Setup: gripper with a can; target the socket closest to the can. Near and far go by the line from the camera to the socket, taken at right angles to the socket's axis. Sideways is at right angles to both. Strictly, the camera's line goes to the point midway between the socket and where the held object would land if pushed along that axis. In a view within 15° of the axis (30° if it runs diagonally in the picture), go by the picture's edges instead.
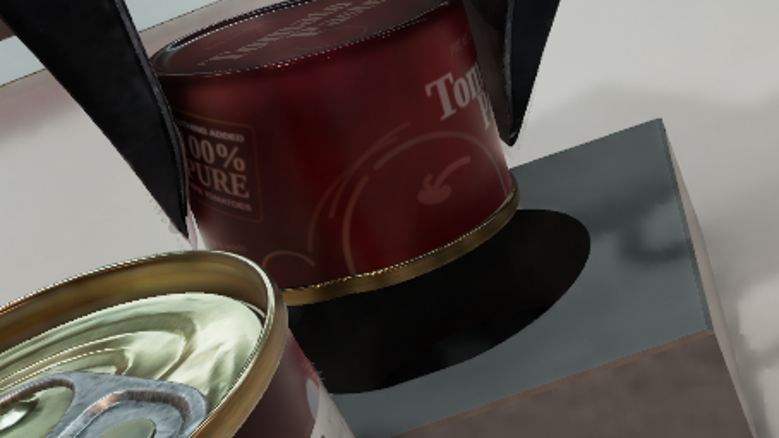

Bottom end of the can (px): (369, 234)
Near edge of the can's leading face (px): (393, 287)
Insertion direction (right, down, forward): [0.29, 0.86, 0.42]
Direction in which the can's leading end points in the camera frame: [0.18, 0.91, 0.37]
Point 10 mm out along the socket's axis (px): (414, 243)
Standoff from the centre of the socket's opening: 9.2 mm
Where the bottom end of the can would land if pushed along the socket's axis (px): (390, 277)
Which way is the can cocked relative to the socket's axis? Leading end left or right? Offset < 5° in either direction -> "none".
Left
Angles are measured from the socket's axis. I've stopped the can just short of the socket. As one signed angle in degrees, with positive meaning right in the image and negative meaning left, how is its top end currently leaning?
8°
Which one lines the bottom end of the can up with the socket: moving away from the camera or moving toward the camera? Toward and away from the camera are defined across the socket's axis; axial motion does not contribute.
Toward
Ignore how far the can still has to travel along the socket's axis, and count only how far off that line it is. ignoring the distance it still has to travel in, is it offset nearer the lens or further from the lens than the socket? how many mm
further from the lens, 14.8 mm
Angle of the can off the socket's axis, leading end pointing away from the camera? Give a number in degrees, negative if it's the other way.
-1
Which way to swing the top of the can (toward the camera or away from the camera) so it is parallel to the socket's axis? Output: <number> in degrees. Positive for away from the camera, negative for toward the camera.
-1
